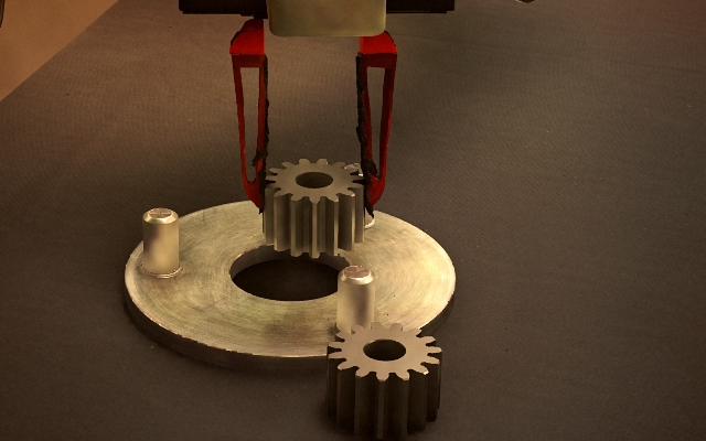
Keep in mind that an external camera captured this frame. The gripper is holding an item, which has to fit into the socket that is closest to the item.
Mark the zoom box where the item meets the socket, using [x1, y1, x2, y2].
[160, 140, 460, 440]
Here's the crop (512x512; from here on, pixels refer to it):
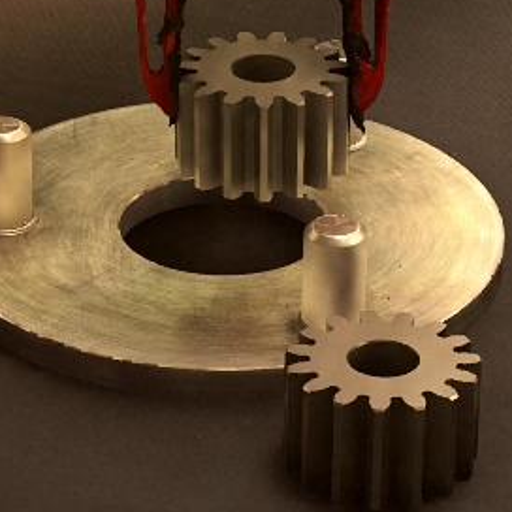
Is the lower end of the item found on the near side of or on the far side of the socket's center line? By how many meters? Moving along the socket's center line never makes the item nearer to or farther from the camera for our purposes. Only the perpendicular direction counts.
0.0038 m to the far side
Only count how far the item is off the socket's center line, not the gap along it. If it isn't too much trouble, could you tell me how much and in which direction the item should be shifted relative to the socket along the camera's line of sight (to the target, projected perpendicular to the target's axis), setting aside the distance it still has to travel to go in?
3.8 mm toward the camera
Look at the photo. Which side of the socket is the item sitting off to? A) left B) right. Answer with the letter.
B
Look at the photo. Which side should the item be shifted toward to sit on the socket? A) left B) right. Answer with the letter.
A
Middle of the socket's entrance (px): x=223, y=223
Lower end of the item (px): x=262, y=161
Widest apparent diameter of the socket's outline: 208 px
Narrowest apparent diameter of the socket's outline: 99 px
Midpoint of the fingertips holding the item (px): x=262, y=112
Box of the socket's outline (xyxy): [118, 175, 326, 274]
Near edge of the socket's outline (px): x=221, y=274
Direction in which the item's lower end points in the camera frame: [-0.01, 0.89, 0.45]
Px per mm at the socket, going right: 4.1
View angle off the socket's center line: 62°
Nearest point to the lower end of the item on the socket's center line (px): x=223, y=168
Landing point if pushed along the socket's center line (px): x=261, y=216
